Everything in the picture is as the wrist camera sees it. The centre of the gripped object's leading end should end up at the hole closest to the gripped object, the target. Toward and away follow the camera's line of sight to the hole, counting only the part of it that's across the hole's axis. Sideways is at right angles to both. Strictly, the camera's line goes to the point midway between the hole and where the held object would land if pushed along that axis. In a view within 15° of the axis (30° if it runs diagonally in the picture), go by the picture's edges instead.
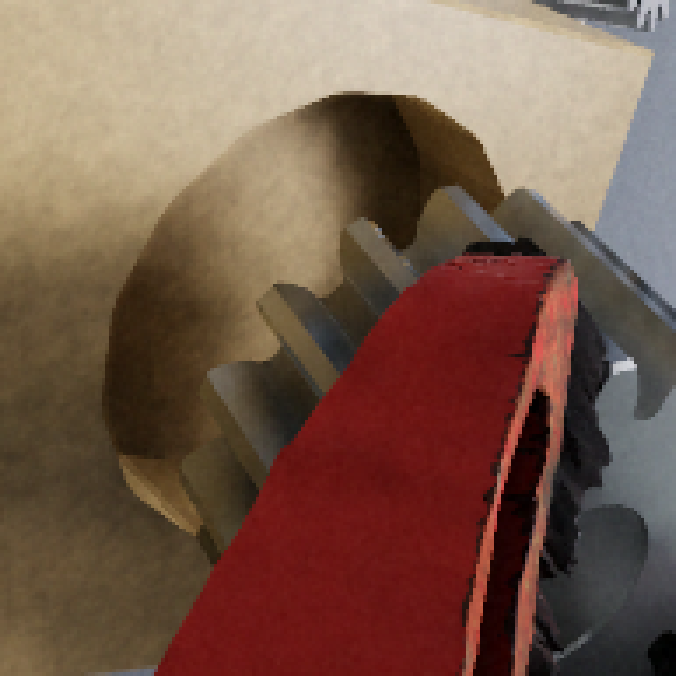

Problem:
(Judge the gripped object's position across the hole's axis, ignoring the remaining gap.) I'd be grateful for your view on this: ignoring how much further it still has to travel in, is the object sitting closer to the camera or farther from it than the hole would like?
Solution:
farther
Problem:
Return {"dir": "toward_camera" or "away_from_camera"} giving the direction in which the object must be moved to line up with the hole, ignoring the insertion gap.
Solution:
{"dir": "toward_camera"}
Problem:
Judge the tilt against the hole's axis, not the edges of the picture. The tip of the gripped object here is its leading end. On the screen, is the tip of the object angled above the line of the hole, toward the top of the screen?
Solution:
Yes
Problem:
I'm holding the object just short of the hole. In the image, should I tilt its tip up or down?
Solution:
Down
